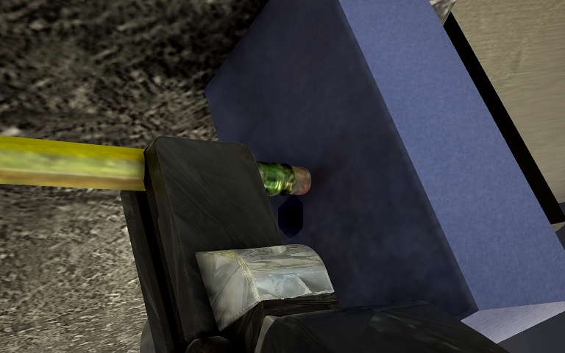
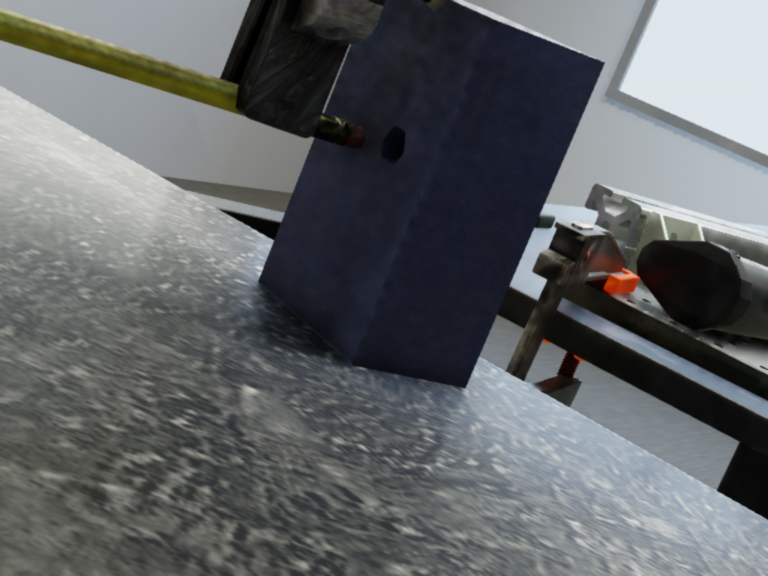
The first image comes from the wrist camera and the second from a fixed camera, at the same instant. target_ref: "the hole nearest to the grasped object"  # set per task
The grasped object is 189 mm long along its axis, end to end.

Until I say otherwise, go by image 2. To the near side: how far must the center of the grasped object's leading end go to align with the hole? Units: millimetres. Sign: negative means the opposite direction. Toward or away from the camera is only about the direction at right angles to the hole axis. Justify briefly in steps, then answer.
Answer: Image 2: leading end at (359, 139), hole at (393, 146)
Image 1: leading end at (304, 181), hole at (290, 215)
Let g be the gap along the axis, d the offset away from image 2's camera, and s the offset downward in image 2
s ≈ 0.7 mm
In image 2 it looks 8.9 mm out along the axis: 0.82 g + 0.57 d = 8.9
In image 1 it looks -2.9 mm out along the axis: 0.79 g - 0.48 d + 0.39 s = -2.9
Solving: g = 2.9 mm, d = 11.4 mm
Answer: 11.4
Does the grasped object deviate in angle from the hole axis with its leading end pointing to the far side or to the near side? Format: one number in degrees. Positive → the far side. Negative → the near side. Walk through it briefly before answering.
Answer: Leading end at (359, 139)
50 mm back along its center line: (196, 87)
If it were straight, that would be at (197, 88)
The difference has a component of 0.6 px to the far side
At about 1.91 px/mm, that's 0.6 / 1.91 = 0.3 mm
Its rear end leans asin(0.3 / 50) = 0° that way
Answer: 0
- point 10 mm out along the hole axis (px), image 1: (255, 214)
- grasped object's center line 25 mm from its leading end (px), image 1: (208, 174)
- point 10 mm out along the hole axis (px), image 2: (362, 137)
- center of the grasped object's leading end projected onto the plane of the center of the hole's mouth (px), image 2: (368, 141)
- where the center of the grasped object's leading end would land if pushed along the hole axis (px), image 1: (313, 181)
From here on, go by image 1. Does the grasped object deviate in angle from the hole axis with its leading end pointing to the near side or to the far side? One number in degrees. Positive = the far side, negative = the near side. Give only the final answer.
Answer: 1
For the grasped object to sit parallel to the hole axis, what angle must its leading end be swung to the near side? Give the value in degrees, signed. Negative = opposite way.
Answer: 1
